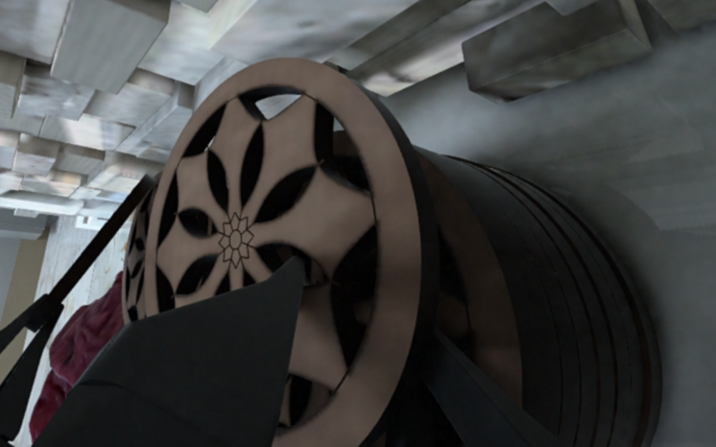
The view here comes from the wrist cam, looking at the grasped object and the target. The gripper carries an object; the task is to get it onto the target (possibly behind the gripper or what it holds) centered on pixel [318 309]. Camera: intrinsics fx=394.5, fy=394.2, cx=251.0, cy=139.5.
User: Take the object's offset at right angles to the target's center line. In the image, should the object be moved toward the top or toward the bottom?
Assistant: Bottom
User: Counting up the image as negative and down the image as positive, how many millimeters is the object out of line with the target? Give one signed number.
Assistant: -22.0 mm
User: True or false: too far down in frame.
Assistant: False
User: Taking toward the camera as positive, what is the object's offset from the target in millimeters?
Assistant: -8.2 mm
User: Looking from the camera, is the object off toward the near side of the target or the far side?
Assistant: Far side
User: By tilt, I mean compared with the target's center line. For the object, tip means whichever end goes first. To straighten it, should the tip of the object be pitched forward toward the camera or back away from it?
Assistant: The tip should be pitched forward toward the camera.
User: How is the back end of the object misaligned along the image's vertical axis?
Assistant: Tilted down
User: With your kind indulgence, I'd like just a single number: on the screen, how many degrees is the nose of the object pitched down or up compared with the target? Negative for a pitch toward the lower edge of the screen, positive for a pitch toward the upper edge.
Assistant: +2°
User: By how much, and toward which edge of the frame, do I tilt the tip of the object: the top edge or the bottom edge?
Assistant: 2° toward the bottom edge
